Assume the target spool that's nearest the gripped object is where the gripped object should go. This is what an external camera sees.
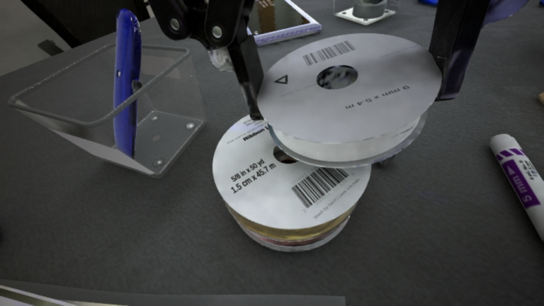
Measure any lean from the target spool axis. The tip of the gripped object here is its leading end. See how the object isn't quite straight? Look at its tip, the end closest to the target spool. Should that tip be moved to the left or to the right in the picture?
Left
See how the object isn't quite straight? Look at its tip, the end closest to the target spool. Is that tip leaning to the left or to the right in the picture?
Right
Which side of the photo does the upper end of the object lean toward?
The left.
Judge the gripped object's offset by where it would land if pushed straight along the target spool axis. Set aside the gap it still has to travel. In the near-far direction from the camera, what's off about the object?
It's too far from the camera.
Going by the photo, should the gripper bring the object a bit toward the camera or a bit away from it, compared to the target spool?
A bit toward the camera, 13 mm.
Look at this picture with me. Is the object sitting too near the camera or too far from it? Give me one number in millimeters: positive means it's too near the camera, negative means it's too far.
-13 mm
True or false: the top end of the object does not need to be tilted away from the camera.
False
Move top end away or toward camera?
away
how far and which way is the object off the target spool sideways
27 mm right
